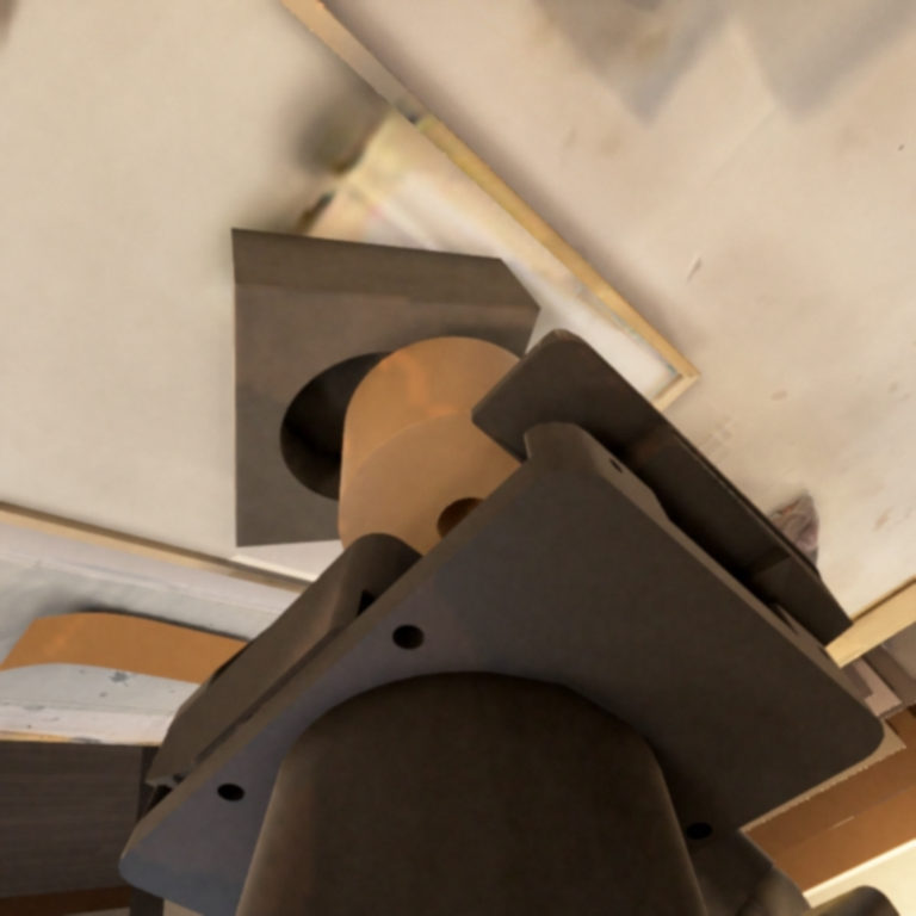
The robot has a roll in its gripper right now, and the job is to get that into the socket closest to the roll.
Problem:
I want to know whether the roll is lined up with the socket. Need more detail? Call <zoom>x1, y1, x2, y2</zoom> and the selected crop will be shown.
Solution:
<zoom>270, 180, 720, 630</zoom>
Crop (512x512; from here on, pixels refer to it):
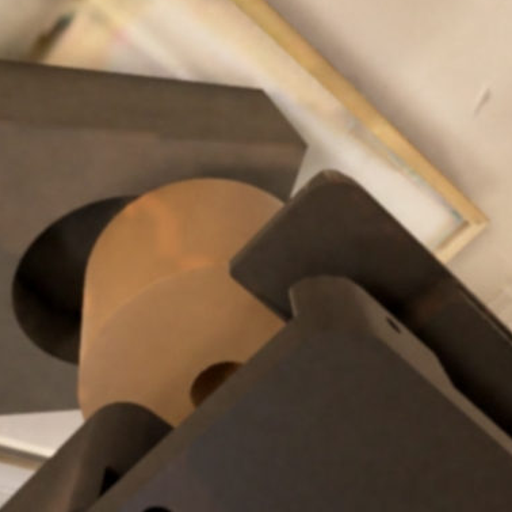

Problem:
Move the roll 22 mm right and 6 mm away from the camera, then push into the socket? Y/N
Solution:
No. That move goes the wrong way. Tilt the roll's tail end 7° right and 12° away from the camera, pivoting on its leading end. Move the roll 22 mm left and 6 mm away from the camera. Then slide it straight in.

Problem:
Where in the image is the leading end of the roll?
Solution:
(203, 288)

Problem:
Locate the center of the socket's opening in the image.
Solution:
(125, 290)

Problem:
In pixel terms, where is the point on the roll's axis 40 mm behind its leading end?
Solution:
(221, 371)

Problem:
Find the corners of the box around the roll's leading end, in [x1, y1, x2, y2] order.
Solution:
[85, 177, 316, 380]

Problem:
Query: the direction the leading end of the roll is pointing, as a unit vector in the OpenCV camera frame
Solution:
[-0.13, -0.54, 0.83]

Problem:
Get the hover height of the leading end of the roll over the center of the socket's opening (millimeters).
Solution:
18 mm

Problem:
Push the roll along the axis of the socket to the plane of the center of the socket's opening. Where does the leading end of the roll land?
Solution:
(187, 251)

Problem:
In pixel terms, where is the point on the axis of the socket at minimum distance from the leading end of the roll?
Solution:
(137, 328)

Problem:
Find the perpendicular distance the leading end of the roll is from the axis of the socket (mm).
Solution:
23 mm
